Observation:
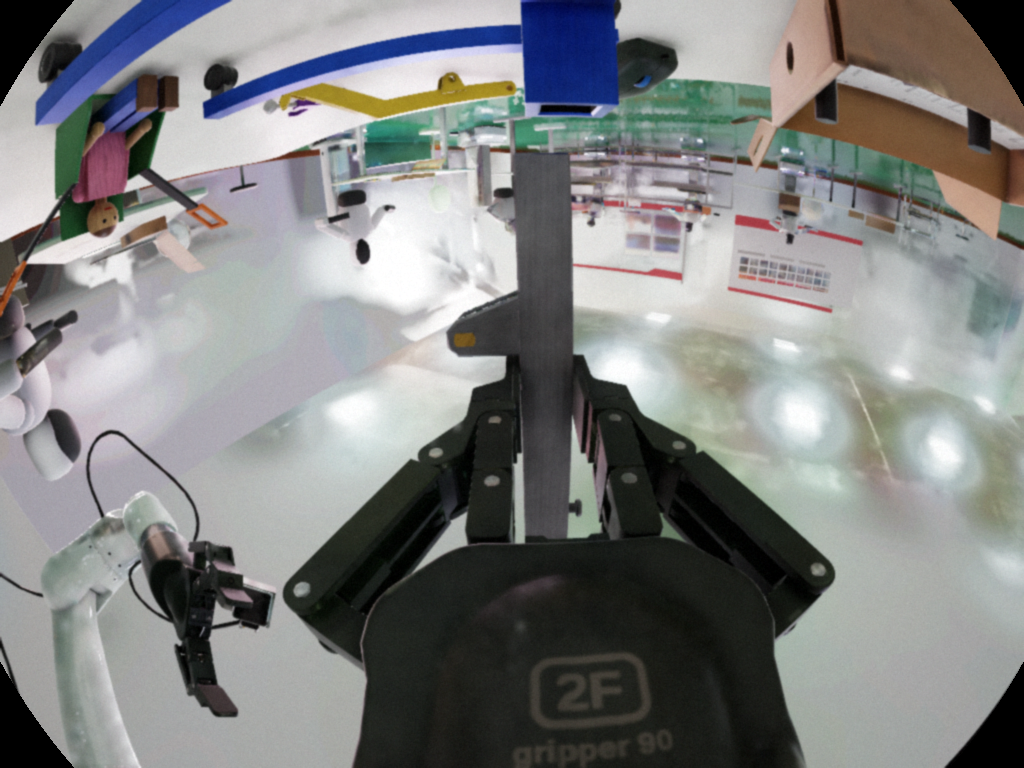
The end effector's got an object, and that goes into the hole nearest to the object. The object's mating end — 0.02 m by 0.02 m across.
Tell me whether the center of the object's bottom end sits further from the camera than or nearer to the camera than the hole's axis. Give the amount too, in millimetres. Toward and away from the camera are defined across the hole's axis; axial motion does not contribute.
Unclear from this view: probably between 7.0 mm nearer and 2.0 mm further. I'd look again from closer, or from another side.

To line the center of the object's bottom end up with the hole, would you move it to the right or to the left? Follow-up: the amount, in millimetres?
Right, 10.9 mm

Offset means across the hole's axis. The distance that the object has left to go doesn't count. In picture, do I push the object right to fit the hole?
Yes

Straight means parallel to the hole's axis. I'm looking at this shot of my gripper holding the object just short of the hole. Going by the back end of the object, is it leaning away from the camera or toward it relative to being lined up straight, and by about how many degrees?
Toward the camera, 9°

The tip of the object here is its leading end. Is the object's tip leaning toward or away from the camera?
It's leaning away from the camera.

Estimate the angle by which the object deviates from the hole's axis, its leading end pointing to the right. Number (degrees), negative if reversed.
-1

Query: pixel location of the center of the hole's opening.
x=567, y=110

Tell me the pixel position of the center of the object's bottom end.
x=540, y=158

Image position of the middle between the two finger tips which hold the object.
x=544, y=375

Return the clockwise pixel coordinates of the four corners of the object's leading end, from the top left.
x=512, y=153, x=570, y=152, x=564, y=163, x=513, y=163

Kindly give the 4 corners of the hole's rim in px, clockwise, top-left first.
x=540, y=105, x=601, y=106, x=591, y=115, x=538, y=114

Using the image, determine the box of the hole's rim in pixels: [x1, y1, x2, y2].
[538, 105, 601, 115]

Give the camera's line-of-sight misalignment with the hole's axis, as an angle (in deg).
80°

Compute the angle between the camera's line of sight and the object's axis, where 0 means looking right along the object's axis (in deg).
78°

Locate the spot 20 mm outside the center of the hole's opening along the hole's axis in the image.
x=569, y=160

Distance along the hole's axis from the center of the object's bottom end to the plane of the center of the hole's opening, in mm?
19.4 mm

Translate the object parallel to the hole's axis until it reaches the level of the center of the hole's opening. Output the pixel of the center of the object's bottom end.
x=538, y=109

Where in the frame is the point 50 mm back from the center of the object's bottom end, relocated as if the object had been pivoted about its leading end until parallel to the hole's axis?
x=542, y=284
